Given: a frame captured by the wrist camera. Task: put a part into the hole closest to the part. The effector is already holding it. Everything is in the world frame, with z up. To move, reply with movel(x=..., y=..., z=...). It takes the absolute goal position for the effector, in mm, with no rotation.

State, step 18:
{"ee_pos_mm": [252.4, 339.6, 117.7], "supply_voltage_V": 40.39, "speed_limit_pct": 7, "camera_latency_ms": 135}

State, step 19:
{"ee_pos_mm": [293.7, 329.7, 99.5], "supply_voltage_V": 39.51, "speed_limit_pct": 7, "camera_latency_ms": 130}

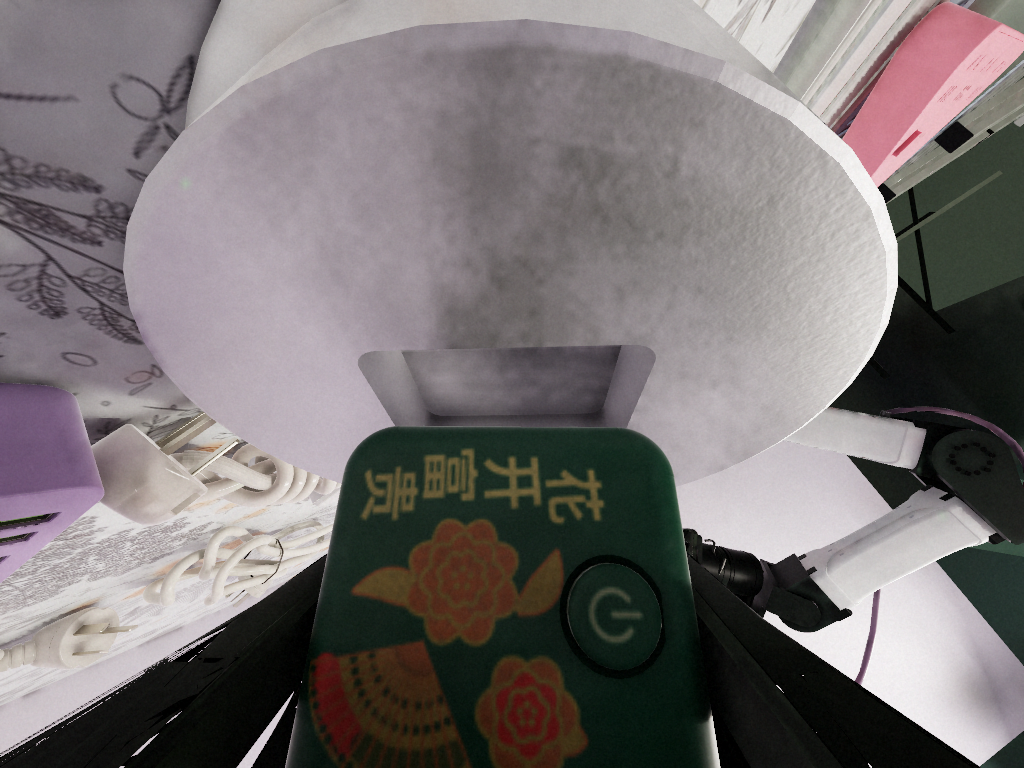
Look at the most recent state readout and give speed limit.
7%
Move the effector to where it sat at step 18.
movel(x=252.4, y=339.6, z=117.7)
